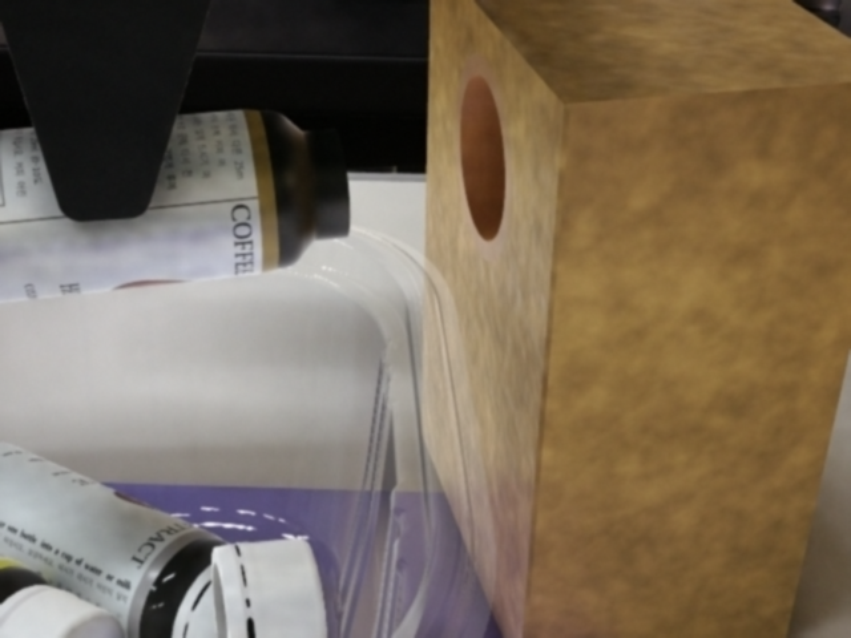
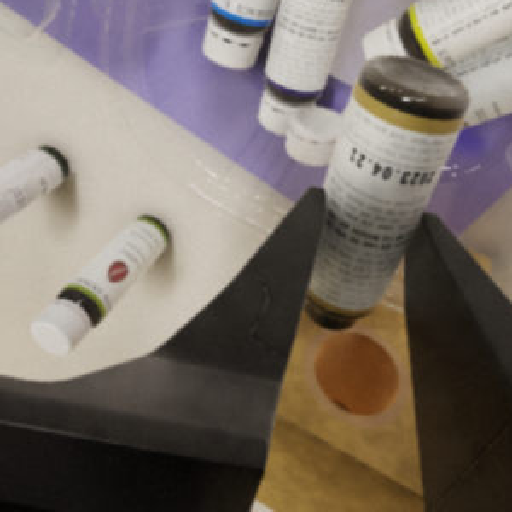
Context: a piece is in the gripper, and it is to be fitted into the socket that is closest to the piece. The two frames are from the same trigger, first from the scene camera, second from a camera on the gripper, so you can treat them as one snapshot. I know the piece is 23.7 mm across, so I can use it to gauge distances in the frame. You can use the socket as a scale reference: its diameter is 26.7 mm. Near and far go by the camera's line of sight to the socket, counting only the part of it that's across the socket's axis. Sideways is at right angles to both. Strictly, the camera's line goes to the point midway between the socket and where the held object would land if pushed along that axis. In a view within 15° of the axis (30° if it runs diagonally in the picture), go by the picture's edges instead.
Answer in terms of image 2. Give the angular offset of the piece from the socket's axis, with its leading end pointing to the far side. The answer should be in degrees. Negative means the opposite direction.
-1.0

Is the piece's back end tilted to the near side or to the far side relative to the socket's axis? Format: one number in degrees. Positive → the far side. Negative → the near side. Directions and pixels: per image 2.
1.0

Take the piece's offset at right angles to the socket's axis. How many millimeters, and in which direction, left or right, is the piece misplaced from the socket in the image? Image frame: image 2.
13.5 mm, left

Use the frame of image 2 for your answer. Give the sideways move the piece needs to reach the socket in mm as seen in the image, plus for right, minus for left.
+13.5 mm
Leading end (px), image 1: (340, 183)
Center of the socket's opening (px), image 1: (481, 158)
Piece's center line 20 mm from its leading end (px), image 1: (202, 196)
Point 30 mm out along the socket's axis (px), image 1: (295, 173)
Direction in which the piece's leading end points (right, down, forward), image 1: [0.97, -0.12, 0.19]
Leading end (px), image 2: (331, 305)
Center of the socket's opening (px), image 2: (356, 370)
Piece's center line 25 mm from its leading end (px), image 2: (356, 239)
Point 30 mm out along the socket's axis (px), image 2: (386, 306)
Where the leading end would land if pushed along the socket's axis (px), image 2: (311, 360)
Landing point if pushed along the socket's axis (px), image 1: (506, 169)
